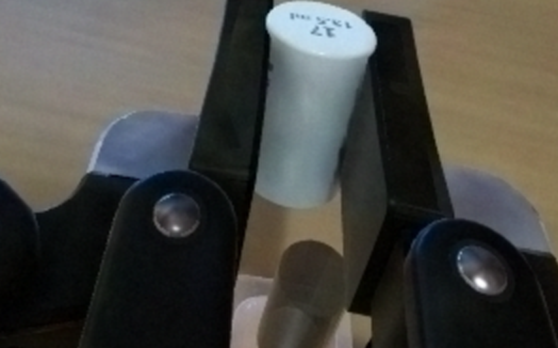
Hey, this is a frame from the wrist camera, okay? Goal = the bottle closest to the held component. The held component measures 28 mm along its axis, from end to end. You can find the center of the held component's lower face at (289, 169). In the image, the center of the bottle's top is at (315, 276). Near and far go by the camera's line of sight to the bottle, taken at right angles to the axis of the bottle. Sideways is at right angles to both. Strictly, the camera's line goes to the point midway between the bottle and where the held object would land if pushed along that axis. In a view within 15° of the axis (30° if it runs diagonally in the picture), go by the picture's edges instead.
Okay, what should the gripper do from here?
Tilt the held component's rear end 4 degrees right and 12 degrees to the near side, pivoting on its lower end. Shift the held component 0.0096 m right and 0.0045 m to the near side. Then slide it straight on.
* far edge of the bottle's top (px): (325, 242)
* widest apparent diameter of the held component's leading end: 106 px
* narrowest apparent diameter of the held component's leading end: 70 px
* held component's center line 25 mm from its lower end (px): (318, 39)
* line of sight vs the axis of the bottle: 31 degrees
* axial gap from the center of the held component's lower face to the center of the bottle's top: 0.0180 m
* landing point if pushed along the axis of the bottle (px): (272, 230)
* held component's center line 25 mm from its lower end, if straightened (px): (320, 62)
